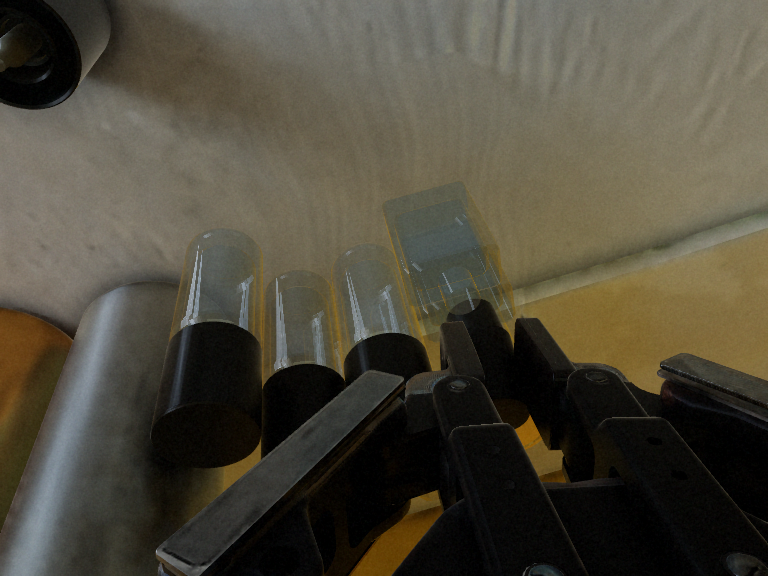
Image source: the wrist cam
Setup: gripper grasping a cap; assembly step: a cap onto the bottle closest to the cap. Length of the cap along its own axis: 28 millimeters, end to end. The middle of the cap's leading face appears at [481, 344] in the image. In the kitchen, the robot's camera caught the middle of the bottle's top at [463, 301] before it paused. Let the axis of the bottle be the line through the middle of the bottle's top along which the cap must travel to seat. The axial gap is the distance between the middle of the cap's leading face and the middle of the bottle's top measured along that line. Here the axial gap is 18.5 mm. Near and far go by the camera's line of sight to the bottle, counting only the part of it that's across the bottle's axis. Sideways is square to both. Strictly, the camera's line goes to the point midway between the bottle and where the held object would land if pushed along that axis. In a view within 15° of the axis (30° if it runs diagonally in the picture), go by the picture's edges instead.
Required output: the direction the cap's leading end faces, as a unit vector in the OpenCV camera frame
[-0.05, -0.70, 0.72]

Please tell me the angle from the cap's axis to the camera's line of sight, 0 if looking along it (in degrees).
51.3°

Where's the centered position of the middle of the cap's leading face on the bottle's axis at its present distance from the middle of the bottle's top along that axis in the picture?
[478, 338]

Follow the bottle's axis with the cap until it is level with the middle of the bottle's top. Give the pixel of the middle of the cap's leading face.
[465, 306]

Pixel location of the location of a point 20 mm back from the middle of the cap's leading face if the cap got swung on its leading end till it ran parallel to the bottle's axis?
[500, 392]

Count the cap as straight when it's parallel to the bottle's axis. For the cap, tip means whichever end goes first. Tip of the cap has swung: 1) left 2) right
2

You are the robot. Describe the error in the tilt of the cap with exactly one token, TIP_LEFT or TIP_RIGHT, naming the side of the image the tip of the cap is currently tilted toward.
TIP_RIGHT

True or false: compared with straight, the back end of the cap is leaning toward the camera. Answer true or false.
false

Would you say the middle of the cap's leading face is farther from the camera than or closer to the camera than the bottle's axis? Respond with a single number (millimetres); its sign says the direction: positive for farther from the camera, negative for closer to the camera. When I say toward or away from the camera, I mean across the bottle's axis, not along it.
+3.0

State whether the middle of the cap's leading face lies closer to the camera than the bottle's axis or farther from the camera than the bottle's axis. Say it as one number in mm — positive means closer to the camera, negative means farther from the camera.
-3.0
